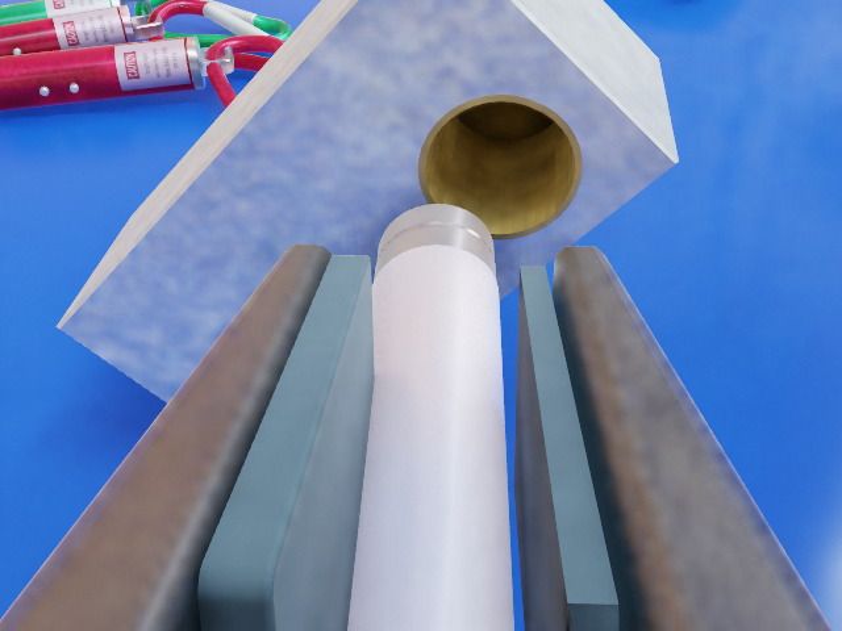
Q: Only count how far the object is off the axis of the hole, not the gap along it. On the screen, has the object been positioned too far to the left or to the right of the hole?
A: It has been positioned too far to the left.
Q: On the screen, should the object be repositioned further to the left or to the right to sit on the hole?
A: It should be repositioned further to the right.
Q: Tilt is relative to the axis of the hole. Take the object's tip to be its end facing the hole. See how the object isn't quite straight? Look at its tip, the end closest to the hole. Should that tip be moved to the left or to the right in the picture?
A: Right
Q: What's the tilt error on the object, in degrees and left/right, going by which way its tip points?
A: 4° left
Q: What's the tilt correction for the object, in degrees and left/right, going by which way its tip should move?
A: 4° right
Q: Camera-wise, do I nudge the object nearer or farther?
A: nearer
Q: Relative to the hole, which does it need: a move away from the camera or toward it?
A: toward
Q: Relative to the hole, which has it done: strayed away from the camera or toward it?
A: away
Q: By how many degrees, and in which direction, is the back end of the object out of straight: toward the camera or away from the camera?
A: 3°, away from the camera
